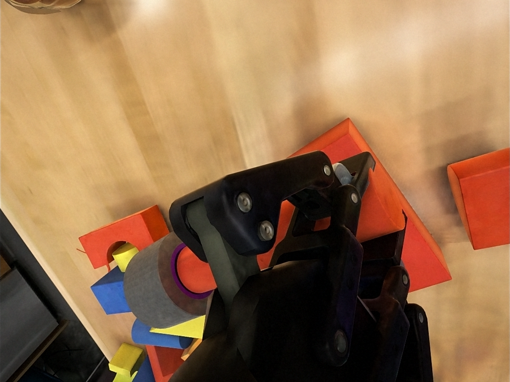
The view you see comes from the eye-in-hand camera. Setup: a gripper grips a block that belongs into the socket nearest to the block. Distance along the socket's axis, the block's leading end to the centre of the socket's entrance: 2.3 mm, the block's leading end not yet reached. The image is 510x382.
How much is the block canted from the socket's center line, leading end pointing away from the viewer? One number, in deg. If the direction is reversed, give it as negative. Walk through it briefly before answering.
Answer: If it were straight, the block would be seen about 45° from end-on
It's seen about 42° from end-on
Its back end leans 45 - 42 = 3° toward the viewer, so its leading end points away from the viewer
=> 3
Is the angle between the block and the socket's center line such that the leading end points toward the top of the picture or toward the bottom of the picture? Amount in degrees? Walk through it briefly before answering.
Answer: Leading end at (196, 268)
50 mm back along its center line: (243, 250)
If it were straight, that would be at (244, 245)
The difference has a component of 3.8 px toward the bottom of the picture
At about 1.47 px/mm, that's 3.8 / 1.47 = 2.6 mm
Its back end leans asin(2.6 / 50) = 3° that way, so its leading end points toward the top of the picture
=> Up, 3°
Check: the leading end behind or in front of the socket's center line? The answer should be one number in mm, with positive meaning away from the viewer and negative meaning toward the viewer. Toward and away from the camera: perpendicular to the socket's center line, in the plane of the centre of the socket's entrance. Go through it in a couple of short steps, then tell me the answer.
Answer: Leading end at (196, 268), socket at (195, 269)
Gap along the axis ≈ 2.3 mm
Pushed straight in, it lands at (194, 269)
Its miss has a component of 0.2 px toward the viewer
Scale that way ≈ 0.95 px/mm
Offset = 0.2 / 0.95 = 0.2 mm
=> -0.2
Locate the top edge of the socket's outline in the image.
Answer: (185, 246)
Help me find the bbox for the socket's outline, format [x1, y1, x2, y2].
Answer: [174, 245, 213, 294]
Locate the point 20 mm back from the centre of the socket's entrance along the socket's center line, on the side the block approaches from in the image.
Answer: (212, 260)
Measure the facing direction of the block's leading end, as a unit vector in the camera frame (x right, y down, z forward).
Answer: [-0.74, 0.38, 0.55]
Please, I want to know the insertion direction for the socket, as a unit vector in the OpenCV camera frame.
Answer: [-0.75, 0.44, 0.49]
